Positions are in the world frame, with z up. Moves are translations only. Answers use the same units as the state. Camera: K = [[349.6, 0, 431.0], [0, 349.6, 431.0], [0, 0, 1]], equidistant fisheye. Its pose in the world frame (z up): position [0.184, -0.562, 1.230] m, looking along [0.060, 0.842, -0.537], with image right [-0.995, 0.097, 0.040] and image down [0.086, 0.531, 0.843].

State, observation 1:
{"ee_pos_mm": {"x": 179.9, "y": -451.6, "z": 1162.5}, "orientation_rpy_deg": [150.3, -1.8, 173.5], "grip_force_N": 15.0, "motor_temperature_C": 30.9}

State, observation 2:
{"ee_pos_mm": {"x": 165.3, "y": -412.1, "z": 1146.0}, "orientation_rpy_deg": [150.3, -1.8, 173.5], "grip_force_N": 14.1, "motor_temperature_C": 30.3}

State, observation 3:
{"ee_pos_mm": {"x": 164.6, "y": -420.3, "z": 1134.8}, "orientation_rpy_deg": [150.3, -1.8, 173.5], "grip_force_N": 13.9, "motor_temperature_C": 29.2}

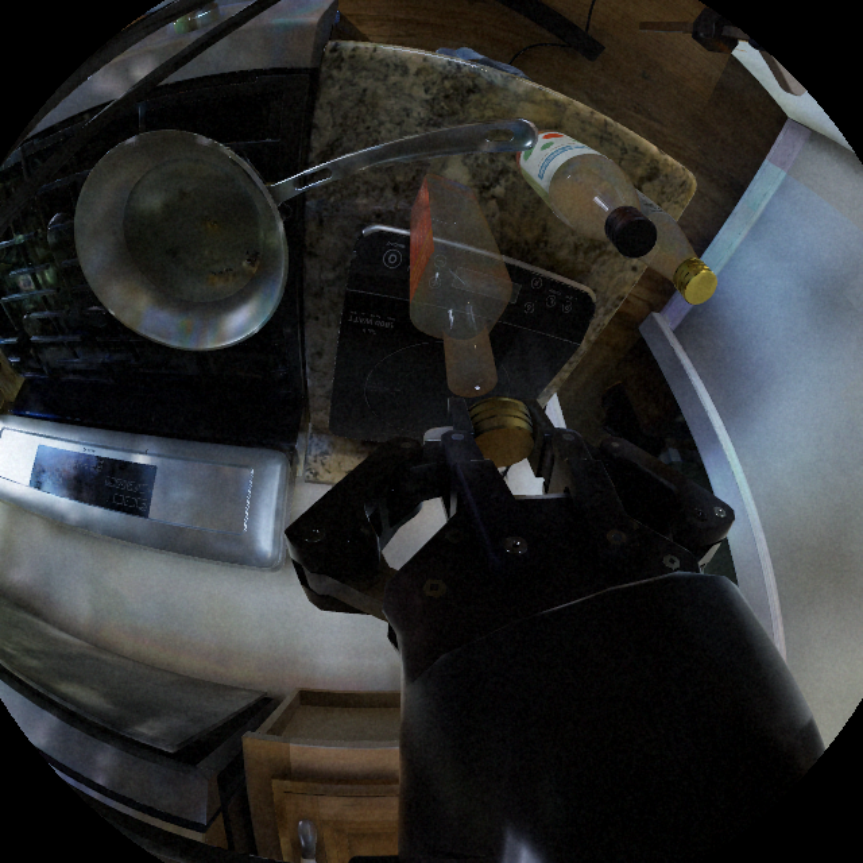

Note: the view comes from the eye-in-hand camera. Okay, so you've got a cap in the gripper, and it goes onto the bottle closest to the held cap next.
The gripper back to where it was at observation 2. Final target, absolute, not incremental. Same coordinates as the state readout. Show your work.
Now at {"x": 164.6, "y": -420.3, "z": 1134.8}
Move by {"x": 0.7, "y": 8.2, "z": 11.2}
x: 164.6 + 0.7 = 165.3
y: -420.3 + 8.2 = -412.1
z: 1134.8 + 11.2 = 1146.0
So: {"x": 165.3, "y": -412.1, "z": 1146.0}
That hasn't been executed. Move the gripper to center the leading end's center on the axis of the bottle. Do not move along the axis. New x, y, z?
{"x": 172.9, "y": -421.6, "z": 1134.8}
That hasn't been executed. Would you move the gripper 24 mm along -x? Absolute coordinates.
{"x": 140.6, "y": -420.3, "z": 1134.8}
